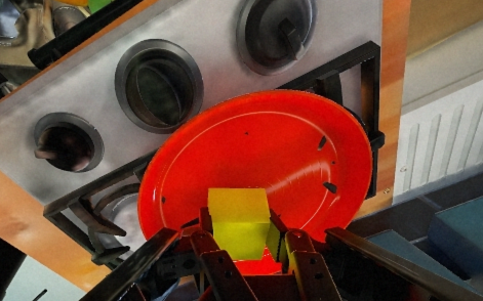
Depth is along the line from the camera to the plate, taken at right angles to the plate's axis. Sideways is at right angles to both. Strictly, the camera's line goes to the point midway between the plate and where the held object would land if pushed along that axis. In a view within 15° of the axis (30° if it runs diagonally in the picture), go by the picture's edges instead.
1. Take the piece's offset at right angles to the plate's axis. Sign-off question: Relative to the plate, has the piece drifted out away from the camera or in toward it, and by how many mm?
In toward the camera, 16 mm
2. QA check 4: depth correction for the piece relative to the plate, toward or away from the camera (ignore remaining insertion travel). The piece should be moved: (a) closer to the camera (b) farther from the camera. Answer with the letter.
b
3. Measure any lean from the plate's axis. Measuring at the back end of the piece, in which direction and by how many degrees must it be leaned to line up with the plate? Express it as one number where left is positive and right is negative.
-6°
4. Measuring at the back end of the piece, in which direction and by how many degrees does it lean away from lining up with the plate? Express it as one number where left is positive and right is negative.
+6°
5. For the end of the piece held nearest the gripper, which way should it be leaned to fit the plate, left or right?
right
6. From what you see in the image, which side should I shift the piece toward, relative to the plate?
The right
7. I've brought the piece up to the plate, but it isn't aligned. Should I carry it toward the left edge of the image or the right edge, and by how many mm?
The right edge, 13 mm
